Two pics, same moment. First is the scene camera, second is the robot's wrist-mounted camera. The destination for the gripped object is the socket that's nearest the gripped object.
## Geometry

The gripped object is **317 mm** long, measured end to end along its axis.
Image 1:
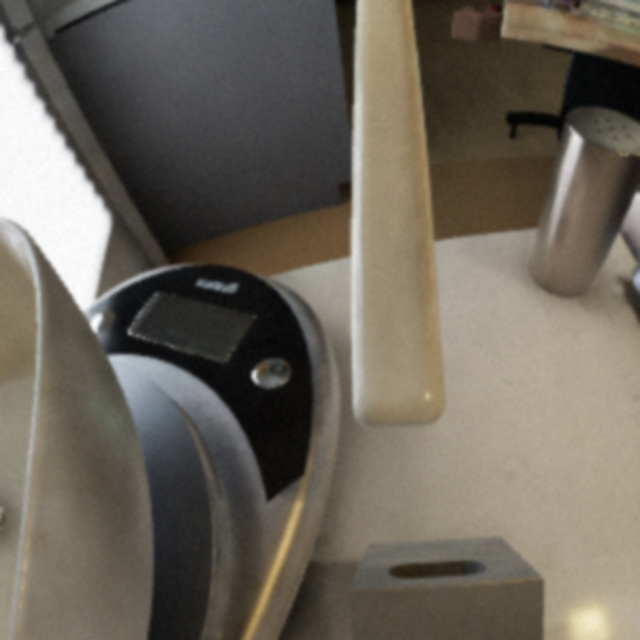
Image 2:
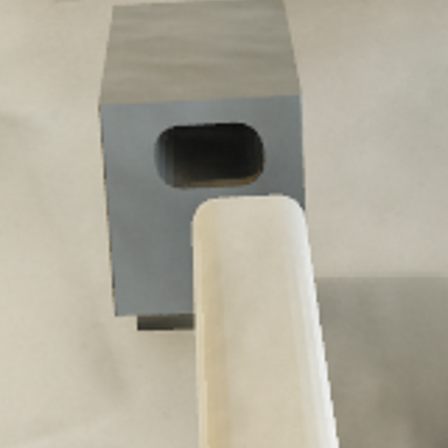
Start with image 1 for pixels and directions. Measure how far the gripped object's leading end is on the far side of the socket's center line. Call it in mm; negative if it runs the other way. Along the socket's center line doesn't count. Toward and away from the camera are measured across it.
-0.1

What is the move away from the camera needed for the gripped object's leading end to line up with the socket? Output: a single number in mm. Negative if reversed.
0.1

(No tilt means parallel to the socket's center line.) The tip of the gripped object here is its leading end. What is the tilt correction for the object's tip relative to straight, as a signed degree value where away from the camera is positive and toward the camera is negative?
+9°

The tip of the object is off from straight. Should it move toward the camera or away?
away
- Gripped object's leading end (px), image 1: (400,426)
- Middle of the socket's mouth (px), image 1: (437,569)
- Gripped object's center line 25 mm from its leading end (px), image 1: (393,289)
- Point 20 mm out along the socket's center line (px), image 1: (431,449)
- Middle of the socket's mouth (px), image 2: (209,156)
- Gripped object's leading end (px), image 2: (247,213)
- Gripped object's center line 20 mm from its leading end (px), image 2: (255,295)
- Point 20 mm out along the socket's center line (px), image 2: (211,205)
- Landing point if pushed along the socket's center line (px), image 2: (242,154)
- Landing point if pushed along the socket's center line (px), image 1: (408,570)

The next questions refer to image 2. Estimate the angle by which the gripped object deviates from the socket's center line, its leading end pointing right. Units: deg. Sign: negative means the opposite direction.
-1
